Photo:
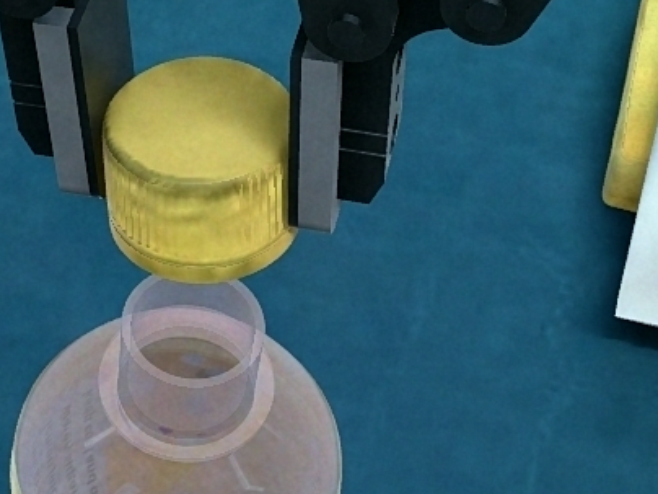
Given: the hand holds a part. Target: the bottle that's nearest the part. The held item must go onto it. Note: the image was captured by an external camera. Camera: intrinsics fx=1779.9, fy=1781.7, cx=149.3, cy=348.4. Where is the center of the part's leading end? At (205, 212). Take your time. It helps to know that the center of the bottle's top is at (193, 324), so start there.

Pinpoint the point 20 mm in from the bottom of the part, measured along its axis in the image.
(200, 118)
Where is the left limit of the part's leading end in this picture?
(110, 208)
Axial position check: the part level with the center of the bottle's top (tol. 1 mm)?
No
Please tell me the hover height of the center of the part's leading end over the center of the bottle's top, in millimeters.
33.7 mm
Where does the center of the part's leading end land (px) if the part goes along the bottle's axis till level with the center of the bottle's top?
(190, 323)
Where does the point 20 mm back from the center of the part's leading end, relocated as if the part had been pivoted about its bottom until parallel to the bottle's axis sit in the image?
(215, 134)
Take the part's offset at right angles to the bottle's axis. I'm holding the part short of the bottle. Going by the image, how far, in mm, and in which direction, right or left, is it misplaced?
0.6 mm, left
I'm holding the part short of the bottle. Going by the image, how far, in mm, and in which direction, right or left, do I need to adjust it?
0.6 mm, right
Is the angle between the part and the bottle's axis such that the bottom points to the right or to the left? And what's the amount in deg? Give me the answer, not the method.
Right, 8°
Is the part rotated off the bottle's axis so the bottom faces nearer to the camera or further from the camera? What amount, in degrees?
Nearer, 8°
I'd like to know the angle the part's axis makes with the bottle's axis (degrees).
11°
